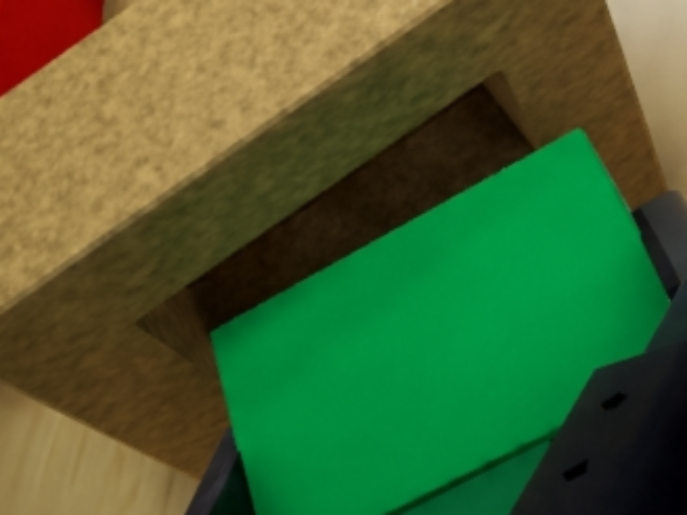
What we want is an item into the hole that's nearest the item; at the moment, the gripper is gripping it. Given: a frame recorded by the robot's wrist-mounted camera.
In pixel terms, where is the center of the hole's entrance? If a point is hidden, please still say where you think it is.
(358, 243)
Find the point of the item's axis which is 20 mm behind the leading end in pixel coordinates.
(473, 385)
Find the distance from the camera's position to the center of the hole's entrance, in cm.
17.7 cm
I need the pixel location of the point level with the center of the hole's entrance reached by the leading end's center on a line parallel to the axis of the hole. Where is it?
(404, 235)
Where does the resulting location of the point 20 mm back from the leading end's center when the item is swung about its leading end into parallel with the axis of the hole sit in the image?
(494, 376)
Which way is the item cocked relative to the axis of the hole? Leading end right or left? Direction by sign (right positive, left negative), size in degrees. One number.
10
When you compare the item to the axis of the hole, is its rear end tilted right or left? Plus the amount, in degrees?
10° left
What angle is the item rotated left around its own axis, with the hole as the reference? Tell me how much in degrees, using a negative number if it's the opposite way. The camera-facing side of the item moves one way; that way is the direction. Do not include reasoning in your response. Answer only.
4
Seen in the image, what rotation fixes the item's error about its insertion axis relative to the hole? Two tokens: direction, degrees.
clockwise 4
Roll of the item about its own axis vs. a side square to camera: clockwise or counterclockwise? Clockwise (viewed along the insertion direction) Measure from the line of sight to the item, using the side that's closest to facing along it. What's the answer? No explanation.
counterclockwise
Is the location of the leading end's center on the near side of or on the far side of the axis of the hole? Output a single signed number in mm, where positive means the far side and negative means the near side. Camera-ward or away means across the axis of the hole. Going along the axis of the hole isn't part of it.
5.2
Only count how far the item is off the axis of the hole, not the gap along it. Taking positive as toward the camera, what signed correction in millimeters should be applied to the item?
+5.2 mm
